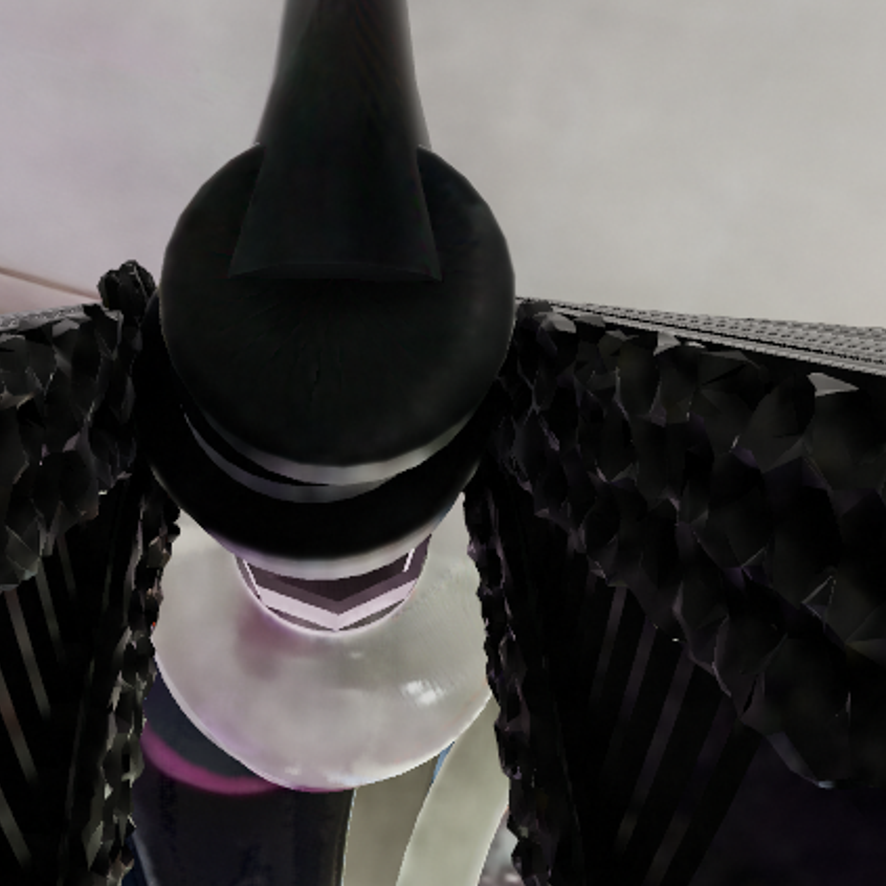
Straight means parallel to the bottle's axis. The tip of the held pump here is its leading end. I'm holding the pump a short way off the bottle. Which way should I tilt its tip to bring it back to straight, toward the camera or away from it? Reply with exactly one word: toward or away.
toward
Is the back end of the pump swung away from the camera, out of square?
No
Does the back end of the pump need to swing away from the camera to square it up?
Yes
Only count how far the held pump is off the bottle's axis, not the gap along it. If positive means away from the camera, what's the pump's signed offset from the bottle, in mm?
+3.2 mm
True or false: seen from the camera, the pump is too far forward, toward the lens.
False
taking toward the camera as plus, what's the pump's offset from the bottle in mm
-3.2 mm
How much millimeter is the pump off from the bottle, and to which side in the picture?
1.9 mm to the left
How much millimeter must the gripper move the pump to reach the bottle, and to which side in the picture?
1.9 mm to the right
